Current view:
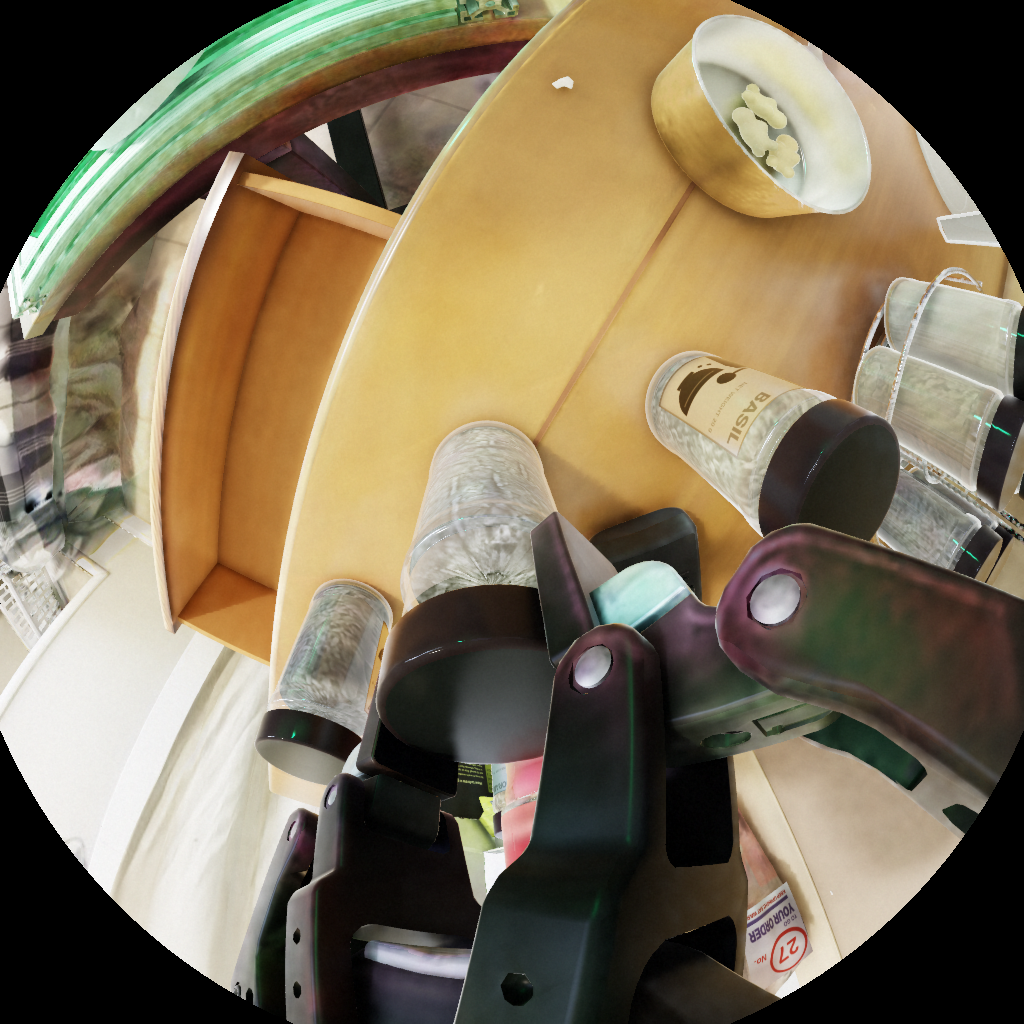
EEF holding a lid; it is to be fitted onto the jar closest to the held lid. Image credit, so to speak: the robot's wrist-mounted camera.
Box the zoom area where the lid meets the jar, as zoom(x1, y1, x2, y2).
zoom(340, 420, 660, 740)
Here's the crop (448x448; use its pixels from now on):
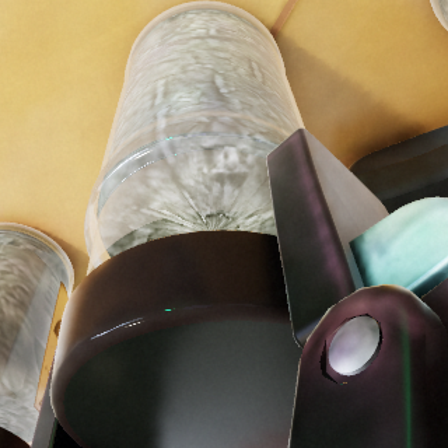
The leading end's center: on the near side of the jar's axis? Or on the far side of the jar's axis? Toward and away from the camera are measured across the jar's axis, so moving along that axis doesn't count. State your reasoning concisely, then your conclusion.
Leading end at (215, 344), jar at (212, 248)
Gap along the axis ≈ 18.9 mm
Pushed straight on, it lands at (210, 257)
Its miss has a component of 8.8 px to the far side
Scale that way ≈ 4.25 px/mm
Offset = 8.8 / 4.25 = 2.1 mm
Answer: far side
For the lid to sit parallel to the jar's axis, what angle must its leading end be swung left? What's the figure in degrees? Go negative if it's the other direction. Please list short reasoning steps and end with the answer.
Leading end at (215, 344)
10 mm back along its center line: (220, 401)
If it were straight, that would be at (218, 401)
The difference has a component of 1.2 px right
At about 7.49 px/mm, that's 1.2 / 7.49 = 0.2 mm
Its tail end leans asin(0.2 / 10) = 1° that way, so its leading end points left
Answer: -1
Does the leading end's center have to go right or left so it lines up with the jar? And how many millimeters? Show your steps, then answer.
Leading end at (215, 344), jar at (212, 248)
Gap along the axis ≈ 18.9 mm
Pushed straight on, it lands at (210, 257)
Its miss has a component of 2.1 px left
Scale that way ≈ 5.86 px/mm
Offset = 2.1 / 5.86 = 0.4 mm
Answer: right, 0.4 mm
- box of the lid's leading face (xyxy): [62, 228, 365, 419]
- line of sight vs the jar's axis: 42°
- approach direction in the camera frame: [-0.08, -0.49, 0.87]
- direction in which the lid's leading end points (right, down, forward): [-0.09, -0.48, 0.87]
